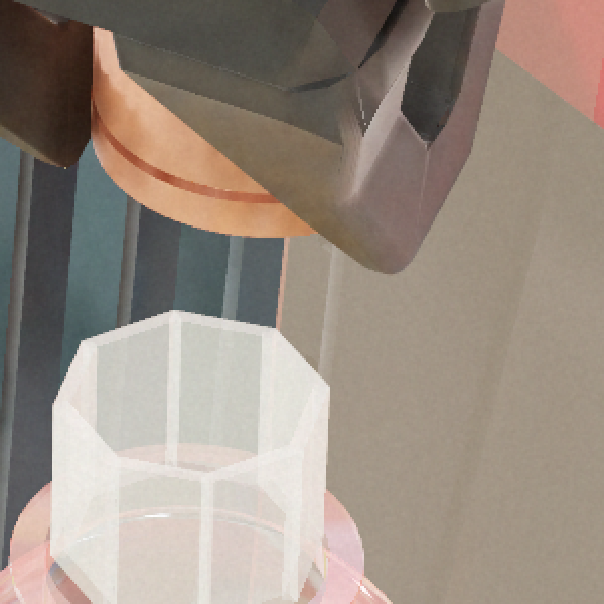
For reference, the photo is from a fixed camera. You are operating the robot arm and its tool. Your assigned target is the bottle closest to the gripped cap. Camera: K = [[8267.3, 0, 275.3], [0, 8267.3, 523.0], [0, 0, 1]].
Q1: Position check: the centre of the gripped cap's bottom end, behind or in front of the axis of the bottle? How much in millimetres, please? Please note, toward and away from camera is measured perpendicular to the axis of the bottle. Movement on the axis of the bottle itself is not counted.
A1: In front, 5.1 mm
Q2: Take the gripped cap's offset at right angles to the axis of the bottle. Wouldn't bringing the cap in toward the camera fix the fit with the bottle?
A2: No
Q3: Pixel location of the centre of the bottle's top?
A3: [191, 396]
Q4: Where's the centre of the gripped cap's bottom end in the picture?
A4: [265, 130]
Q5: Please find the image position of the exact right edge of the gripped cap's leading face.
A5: [440, 135]
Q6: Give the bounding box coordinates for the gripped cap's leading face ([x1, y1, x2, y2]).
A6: [91, 27, 440, 236]
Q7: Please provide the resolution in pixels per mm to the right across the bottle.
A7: 11.4
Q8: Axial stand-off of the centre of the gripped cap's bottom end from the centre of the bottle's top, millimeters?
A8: 33.3 mm
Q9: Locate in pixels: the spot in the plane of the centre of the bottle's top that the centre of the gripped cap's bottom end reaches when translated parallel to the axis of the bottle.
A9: [254, 435]
